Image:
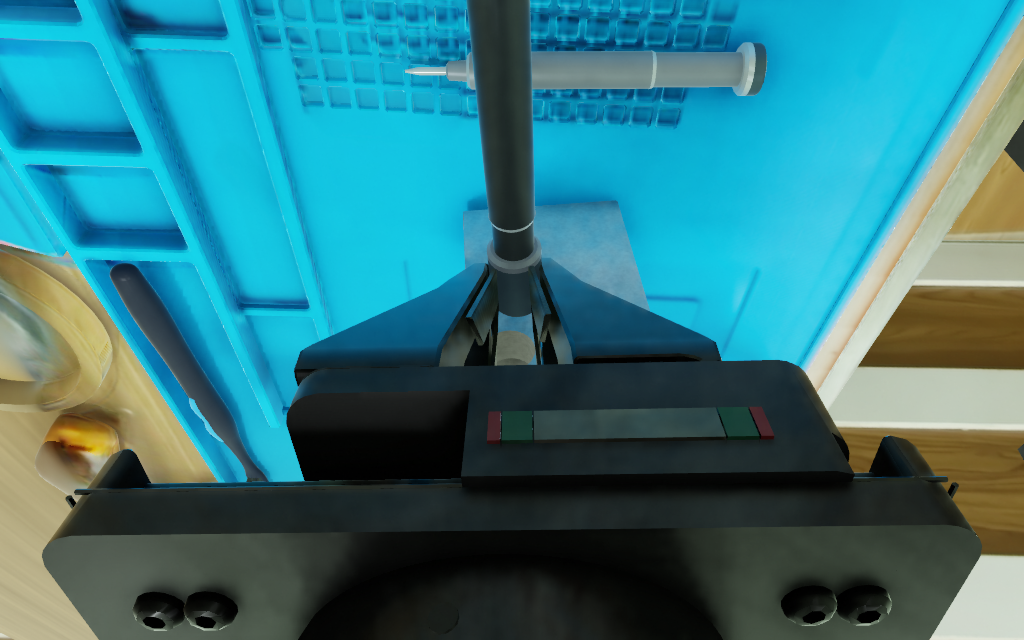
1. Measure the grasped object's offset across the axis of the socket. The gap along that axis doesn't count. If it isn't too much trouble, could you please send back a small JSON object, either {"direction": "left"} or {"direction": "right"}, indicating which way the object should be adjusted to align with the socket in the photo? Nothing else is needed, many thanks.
{"direction": "left"}

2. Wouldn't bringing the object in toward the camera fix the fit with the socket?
Yes

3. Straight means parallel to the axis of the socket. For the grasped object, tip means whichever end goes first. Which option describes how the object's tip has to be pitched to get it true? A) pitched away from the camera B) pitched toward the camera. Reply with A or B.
B
